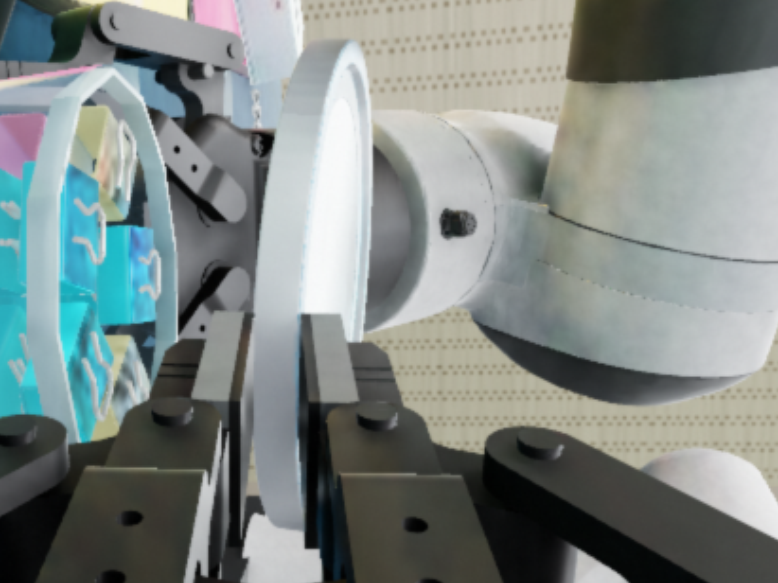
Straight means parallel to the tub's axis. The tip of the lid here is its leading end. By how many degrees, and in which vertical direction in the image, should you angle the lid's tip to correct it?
6° down

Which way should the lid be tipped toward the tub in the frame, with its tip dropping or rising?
dropping

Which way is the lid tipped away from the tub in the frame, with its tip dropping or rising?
rising

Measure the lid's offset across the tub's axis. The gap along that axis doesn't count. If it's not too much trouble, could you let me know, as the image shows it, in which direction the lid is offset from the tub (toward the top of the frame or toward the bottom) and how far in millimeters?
Toward the bottom of the frame, 0.7 mm

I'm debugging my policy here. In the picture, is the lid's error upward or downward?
Downward

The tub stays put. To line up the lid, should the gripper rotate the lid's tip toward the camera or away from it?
Rotate the tip 4° toward the camera.

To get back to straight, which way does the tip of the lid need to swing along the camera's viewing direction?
Toward the camera
